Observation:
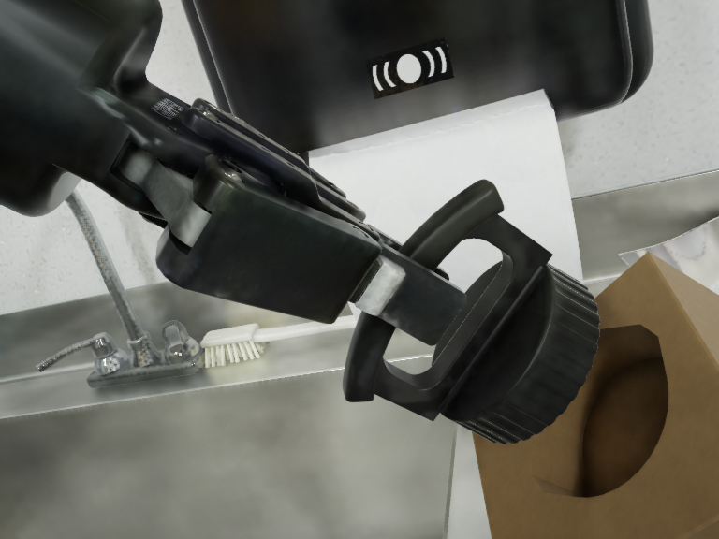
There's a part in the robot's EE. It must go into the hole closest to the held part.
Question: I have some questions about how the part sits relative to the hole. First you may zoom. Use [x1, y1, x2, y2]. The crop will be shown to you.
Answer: [379, 199, 719, 539]
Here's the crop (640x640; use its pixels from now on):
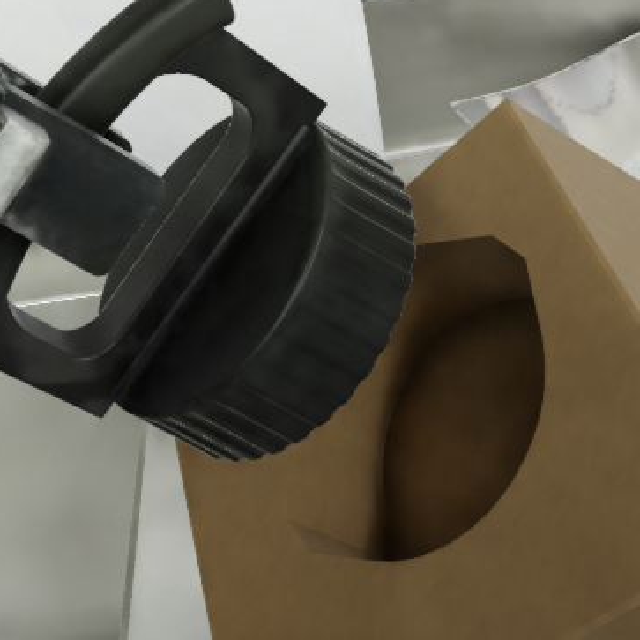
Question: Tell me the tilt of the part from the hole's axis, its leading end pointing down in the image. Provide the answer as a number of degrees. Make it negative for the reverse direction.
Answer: 3
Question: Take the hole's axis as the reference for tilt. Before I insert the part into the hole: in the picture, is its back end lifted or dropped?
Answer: Lifted
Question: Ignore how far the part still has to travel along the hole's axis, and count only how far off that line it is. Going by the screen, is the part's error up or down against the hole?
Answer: The error is up on the screen.
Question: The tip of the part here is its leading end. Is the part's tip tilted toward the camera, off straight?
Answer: Yes.
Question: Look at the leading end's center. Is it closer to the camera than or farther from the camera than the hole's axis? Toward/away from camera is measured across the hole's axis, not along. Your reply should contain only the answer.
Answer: closer
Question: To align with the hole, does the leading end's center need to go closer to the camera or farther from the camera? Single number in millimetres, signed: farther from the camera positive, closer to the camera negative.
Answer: 6.1
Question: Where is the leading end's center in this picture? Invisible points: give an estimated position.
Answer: (282, 299)
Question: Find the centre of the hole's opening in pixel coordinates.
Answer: (400, 395)
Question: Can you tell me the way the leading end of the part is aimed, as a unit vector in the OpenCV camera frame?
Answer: [0.83, 0.47, 0.30]
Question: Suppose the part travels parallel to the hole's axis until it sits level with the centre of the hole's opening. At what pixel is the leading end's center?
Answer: (433, 373)
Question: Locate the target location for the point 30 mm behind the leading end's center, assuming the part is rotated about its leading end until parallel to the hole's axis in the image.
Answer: (165, 241)
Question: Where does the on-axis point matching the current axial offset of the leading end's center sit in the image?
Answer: (250, 323)
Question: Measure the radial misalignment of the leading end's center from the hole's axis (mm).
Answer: 9.5 mm
